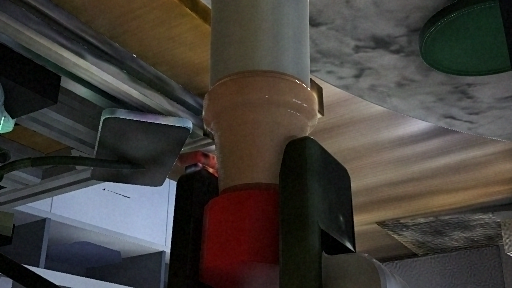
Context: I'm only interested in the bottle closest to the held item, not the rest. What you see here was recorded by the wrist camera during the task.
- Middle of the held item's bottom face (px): (257, 213)
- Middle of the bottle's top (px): (259, 196)
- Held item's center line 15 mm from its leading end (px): (256, 279)
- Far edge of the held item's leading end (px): (257, 233)
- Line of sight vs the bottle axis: 71.5 deg
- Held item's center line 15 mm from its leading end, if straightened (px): (257, 281)
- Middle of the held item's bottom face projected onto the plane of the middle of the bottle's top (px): (257, 201)
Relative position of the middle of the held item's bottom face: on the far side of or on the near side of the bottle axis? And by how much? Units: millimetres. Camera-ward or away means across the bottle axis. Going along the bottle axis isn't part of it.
Far side, 3.9 mm
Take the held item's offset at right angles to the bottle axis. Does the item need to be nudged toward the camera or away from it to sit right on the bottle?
Toward it
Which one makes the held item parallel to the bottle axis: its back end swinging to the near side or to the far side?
Far side
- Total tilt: 6.8 deg
